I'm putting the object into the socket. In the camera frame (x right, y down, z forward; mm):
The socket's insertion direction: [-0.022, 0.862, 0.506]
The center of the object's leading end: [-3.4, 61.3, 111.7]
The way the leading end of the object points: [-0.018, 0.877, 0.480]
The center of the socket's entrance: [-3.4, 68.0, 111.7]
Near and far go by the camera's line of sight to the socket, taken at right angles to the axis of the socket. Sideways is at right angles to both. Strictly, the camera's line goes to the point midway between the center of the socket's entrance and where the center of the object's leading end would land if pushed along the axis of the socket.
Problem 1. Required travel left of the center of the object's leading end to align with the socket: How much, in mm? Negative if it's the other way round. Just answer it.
-0.1
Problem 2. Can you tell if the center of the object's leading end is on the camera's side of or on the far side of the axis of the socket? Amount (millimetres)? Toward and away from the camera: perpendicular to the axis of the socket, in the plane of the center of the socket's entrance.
far side, 3.4 mm
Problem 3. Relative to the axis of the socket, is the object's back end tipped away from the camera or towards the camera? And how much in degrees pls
away, 2 deg
